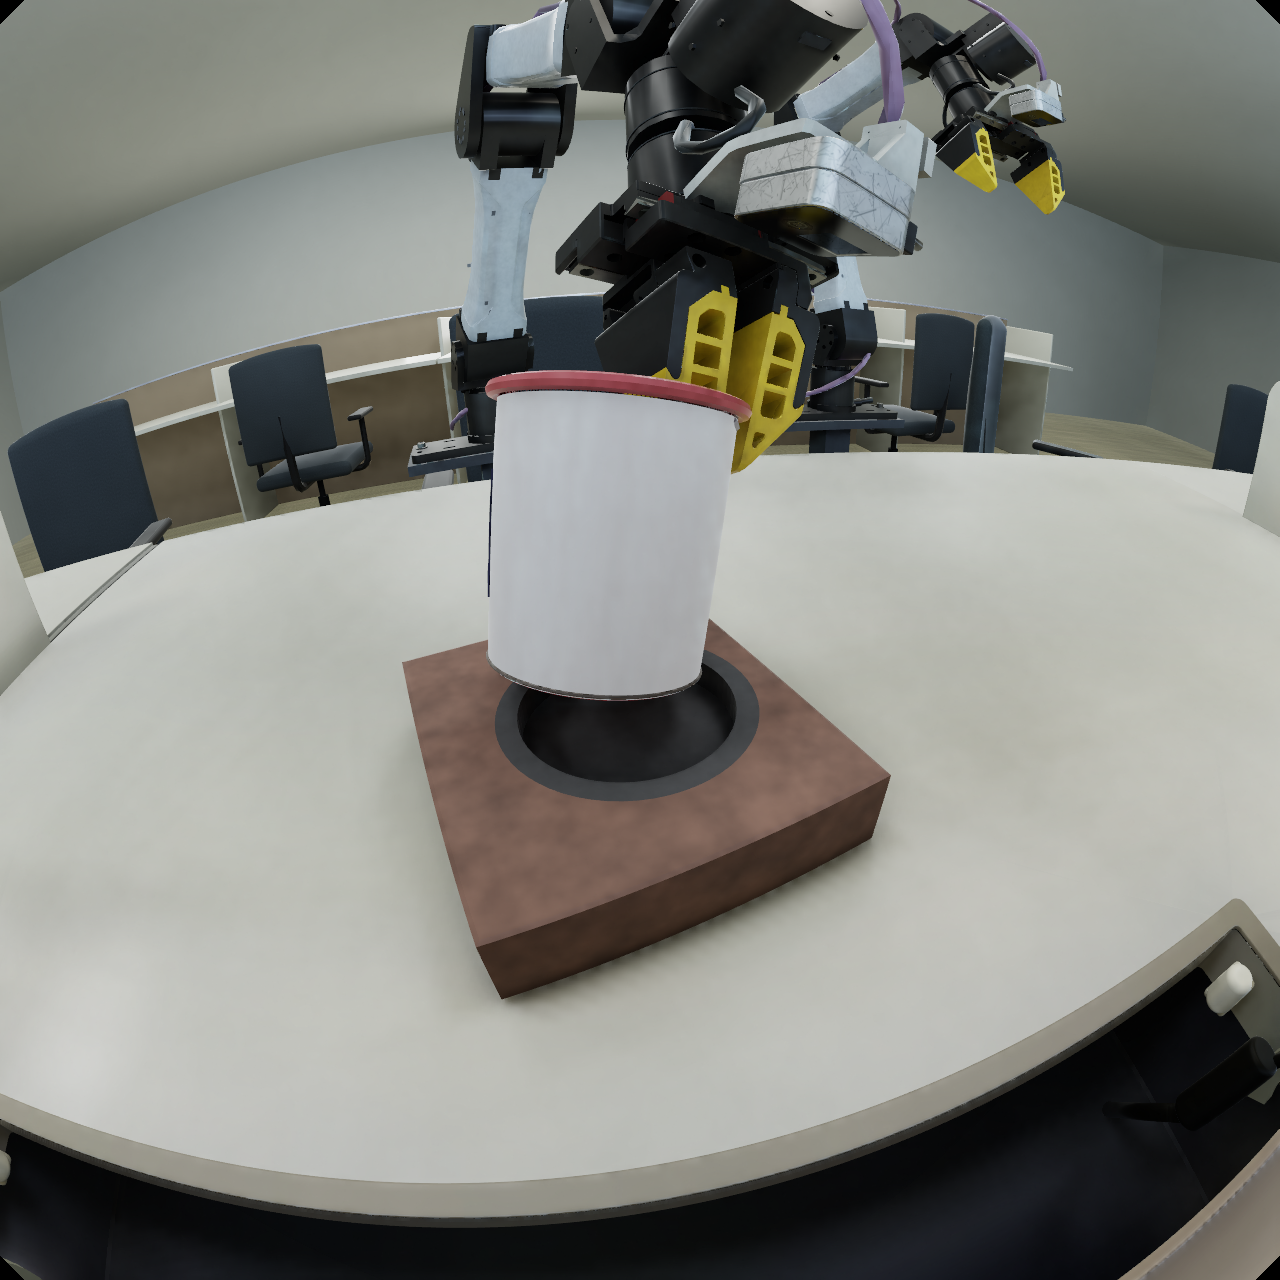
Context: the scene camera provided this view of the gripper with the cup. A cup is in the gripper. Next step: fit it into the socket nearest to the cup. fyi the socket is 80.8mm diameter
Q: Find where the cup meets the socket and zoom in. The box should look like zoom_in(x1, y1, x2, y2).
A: zoom_in(340, 220, 940, 820)
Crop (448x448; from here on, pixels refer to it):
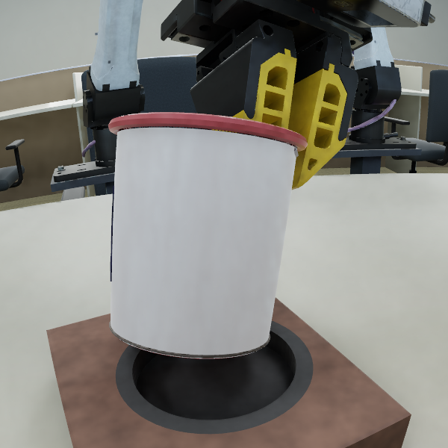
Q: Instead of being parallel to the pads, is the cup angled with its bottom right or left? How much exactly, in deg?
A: 0 degrees
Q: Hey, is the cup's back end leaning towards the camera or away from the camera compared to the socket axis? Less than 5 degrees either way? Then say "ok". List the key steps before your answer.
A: If it were straight, the cup would be seen about 57° from end-on
It's seen about 72° from end-on
Its back end leans 72 - 57 = 15° away from the camera, so its bottom points towards the camera
Final answer: away
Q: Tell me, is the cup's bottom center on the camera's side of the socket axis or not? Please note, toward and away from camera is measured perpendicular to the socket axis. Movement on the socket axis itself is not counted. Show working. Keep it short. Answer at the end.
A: Bottom at (189, 331), socket at (213, 362)
Gap along the axis ≈ 12.2 mm
Pushed straight in, it lands at (191, 350)
Its miss has a component of 13.3 px away from the camera
Scale that way ≈ 1.18 px/mm
Offset = 13.3 / 1.18 = 11.3 mm
Final answer: no
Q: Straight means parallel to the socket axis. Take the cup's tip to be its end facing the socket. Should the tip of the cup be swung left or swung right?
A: It should be swung right.
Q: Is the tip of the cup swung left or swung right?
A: It's swung left.
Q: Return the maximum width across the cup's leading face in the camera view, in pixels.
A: 160
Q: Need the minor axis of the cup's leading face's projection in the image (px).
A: 51
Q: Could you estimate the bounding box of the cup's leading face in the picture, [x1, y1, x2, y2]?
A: [109, 309, 269, 361]
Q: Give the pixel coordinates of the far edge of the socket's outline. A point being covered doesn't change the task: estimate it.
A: (208, 319)
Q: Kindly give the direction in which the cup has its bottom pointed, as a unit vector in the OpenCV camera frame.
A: [-0.10, 0.96, 0.27]
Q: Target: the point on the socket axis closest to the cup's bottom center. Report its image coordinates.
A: (212, 342)
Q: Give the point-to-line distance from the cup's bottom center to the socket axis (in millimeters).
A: 15.5
